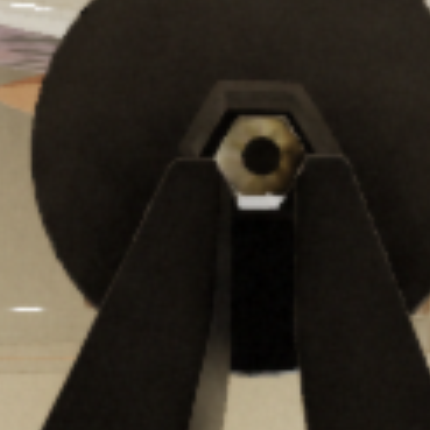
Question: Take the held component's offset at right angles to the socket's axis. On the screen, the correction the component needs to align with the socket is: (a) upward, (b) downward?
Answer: (a) upward
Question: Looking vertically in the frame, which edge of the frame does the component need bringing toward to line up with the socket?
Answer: The top edge
